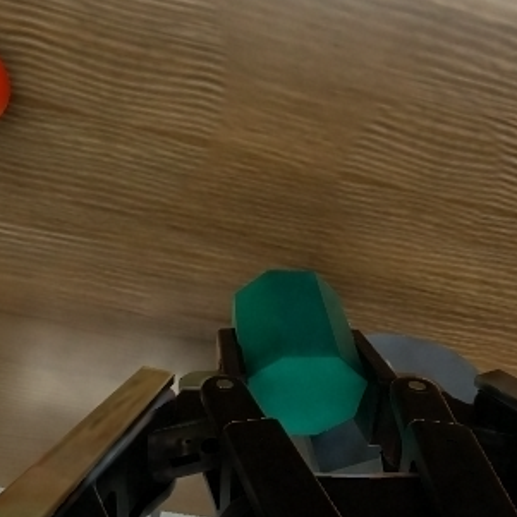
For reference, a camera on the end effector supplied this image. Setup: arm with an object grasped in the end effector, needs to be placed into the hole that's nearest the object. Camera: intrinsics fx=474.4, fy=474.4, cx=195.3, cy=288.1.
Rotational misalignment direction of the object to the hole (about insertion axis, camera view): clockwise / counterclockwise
clockwise
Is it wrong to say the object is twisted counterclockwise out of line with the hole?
Yes
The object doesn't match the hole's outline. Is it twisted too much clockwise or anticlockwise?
clockwise
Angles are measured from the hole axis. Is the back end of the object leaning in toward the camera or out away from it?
toward
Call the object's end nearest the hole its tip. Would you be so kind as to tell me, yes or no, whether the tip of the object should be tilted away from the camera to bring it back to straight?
No
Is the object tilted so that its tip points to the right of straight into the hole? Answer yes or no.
yes
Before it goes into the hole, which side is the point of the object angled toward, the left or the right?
It's angled toward the right.
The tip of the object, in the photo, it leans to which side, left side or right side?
right
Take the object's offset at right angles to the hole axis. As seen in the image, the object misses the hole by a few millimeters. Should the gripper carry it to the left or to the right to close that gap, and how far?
To the right, 5.8 mm
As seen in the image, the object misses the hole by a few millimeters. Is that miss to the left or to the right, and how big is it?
To the left, 5.8 mm
